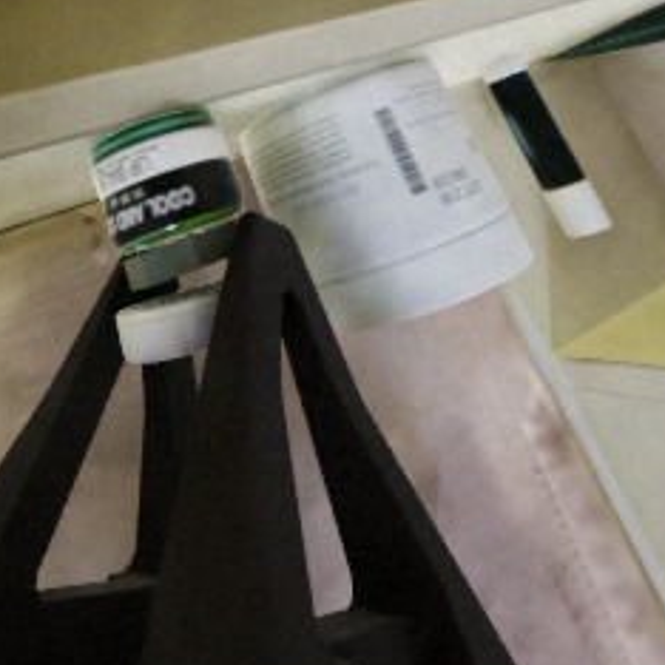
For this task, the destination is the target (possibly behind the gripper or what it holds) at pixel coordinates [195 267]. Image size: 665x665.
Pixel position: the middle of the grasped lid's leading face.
(193, 291)
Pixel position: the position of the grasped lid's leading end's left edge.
(115, 312)
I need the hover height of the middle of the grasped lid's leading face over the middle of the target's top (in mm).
4.3 mm
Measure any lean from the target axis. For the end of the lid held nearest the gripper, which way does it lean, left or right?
left
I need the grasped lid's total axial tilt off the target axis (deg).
5.4°
